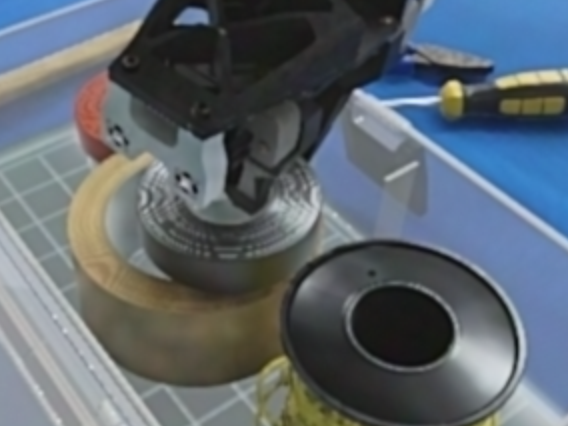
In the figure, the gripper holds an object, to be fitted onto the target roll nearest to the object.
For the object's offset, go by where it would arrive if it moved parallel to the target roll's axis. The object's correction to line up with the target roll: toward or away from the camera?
Away

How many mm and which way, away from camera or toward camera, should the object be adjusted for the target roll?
9.3 mm away from the camera.

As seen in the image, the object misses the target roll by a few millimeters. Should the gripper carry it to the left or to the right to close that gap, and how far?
To the left, 14.4 mm

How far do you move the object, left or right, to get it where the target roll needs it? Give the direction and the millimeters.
14.4 mm left

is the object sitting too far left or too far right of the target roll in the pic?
too far right
